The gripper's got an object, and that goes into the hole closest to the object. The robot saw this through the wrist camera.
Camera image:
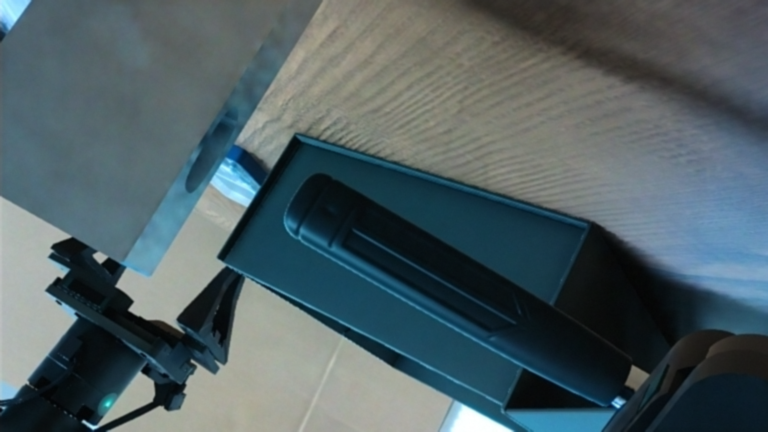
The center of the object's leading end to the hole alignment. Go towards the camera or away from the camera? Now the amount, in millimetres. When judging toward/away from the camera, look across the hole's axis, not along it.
Towards, 0.4 mm

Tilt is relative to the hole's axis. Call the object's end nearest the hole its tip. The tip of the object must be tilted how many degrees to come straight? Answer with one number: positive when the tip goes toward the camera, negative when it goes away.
+7.8°

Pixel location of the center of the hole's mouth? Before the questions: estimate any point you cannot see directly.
(212, 150)

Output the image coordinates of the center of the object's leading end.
(295, 196)

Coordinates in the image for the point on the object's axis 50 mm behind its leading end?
(489, 308)

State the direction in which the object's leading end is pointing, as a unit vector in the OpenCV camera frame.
[-0.86, -0.49, 0.12]

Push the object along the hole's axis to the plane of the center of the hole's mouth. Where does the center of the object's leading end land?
(213, 150)

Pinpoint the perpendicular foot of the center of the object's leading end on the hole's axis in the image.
(295, 196)
